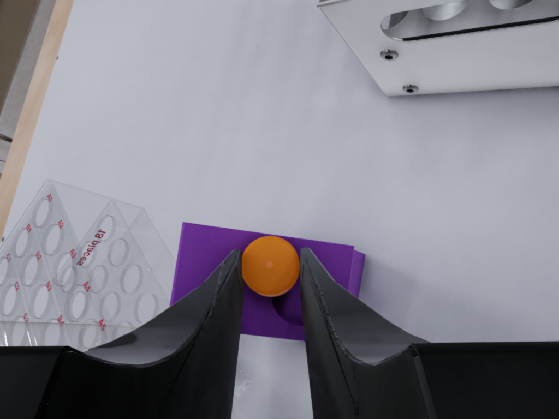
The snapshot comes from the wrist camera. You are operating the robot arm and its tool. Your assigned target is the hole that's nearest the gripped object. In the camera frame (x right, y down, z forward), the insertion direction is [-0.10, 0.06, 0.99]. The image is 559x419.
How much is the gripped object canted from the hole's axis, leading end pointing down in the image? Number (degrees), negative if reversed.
+11
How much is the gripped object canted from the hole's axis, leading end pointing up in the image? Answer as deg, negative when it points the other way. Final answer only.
-11
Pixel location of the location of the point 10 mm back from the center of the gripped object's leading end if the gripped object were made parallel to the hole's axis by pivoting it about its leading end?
(273, 270)
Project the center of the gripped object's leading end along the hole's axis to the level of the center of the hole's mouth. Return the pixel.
(270, 267)
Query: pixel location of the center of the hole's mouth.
(302, 294)
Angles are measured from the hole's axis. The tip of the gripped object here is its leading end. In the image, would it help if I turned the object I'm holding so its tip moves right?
No
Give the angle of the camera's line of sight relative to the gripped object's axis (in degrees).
7°
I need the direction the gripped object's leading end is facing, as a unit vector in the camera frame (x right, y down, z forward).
[0.03, 0.25, 0.97]
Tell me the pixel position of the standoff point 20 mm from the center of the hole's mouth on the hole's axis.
(311, 302)
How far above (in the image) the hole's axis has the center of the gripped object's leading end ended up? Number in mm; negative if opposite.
+10.3
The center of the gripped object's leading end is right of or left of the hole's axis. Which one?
left
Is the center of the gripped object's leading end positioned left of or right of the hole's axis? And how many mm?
left, 12.2 mm
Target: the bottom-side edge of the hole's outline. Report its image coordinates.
(302, 325)
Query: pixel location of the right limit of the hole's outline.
(332, 293)
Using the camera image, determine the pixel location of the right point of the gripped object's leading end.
(299, 267)
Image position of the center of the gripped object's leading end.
(271, 268)
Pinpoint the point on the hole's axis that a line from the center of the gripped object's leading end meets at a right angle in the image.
(303, 295)
